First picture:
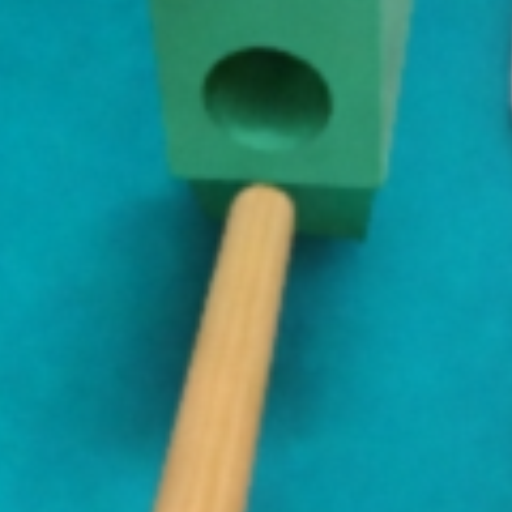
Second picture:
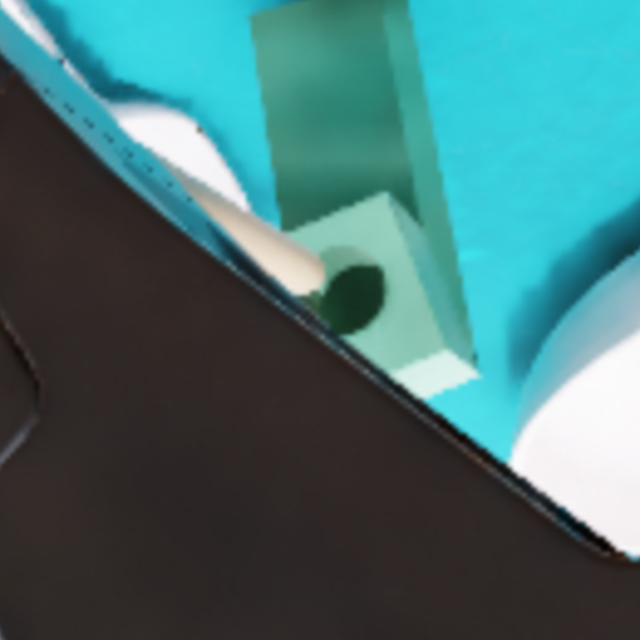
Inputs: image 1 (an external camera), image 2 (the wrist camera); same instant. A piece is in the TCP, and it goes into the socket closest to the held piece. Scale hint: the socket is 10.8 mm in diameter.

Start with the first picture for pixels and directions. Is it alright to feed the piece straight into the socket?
No. Swing the piece's tail end 2° farther from the camera, pivoting on its leading end. Then slide it straight in.
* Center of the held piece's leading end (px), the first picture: [264, 204]
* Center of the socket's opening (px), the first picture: [266, 100]
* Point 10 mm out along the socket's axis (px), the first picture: [247, 177]
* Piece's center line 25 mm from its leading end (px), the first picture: [214, 440]
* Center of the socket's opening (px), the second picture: [341, 290]
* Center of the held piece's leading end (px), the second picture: [305, 273]
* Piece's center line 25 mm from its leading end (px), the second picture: [253, 245]
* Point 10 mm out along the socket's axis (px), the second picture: [324, 278]
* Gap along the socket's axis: 11.9 mm
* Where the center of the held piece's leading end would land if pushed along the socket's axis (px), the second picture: [326, 288]
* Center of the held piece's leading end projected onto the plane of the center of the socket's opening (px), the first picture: [286, 110]
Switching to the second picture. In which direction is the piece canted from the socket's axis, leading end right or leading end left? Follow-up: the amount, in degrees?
0°
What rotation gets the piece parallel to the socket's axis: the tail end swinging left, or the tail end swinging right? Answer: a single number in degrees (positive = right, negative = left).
0
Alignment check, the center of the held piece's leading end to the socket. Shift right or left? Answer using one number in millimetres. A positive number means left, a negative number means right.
-1.9
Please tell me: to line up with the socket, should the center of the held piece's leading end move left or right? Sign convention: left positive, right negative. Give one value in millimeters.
-1.9
